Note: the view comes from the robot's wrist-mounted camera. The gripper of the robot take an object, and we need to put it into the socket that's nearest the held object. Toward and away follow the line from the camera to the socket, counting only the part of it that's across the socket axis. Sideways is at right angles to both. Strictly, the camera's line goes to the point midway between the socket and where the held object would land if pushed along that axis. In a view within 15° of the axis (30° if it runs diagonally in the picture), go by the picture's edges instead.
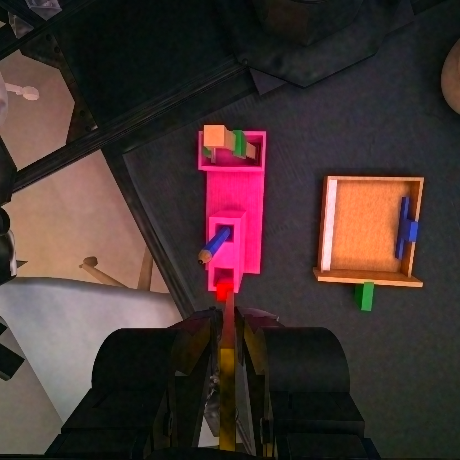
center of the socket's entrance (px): (223, 277)
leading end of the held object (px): (226, 284)
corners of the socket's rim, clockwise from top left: (213, 267), (233, 268), (232, 287), (213, 285)
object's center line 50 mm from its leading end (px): (225, 290)
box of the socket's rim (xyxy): [213, 267, 233, 287]
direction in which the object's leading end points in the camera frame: [0.01, 0.08, 1.00]
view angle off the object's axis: 7°
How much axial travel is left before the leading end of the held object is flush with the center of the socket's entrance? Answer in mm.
Hard to tell from this far: probably 0 to 28 mm. A closer look would settle it.
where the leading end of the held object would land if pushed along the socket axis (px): (227, 282)
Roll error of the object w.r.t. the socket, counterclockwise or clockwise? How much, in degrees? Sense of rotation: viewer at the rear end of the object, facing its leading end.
counterclockwise, 3°
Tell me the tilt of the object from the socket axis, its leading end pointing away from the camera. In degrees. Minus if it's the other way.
16
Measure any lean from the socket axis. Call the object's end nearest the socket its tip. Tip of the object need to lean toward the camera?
Yes
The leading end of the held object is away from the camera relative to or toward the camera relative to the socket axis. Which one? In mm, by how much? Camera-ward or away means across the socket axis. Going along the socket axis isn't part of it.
away, 3.6 mm
